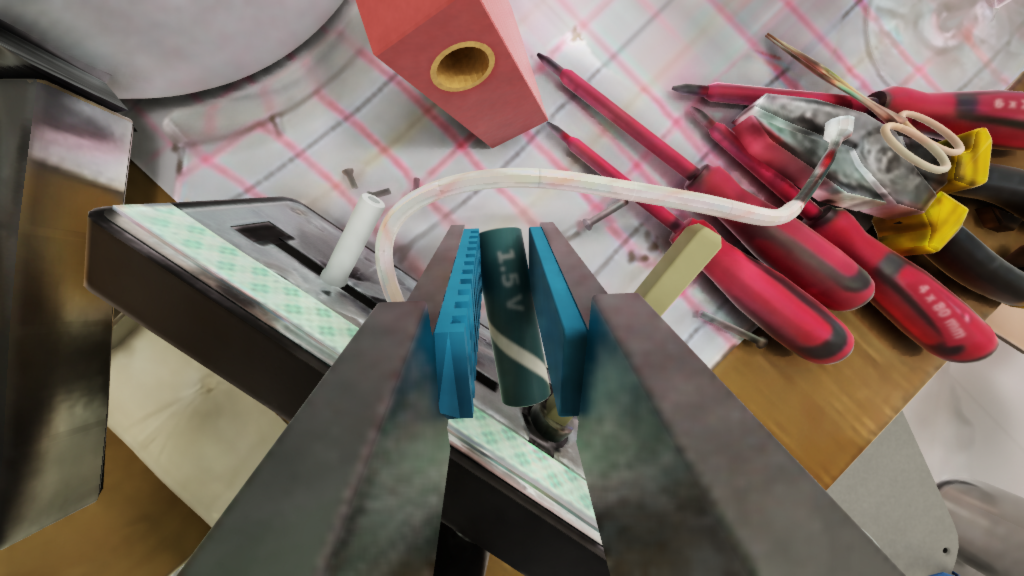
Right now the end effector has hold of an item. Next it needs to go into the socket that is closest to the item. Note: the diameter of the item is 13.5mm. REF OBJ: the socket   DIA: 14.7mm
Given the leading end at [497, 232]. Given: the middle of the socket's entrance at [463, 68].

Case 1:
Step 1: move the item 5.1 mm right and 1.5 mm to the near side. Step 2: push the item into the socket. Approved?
No. Swing the item's back end 8.0° right, pivoting on its leading end. Then make that move, and push it straight in.
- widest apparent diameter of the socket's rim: 55 px
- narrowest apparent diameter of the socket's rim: 38 px
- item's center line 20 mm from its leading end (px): [509, 303]
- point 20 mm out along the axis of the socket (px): [486, 139]
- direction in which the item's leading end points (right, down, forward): [-0.18, -0.98, 0.01]
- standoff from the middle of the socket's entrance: 44.5 mm
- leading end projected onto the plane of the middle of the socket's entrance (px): [446, 78]
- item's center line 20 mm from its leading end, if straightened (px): [519, 301]
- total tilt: 8.1°
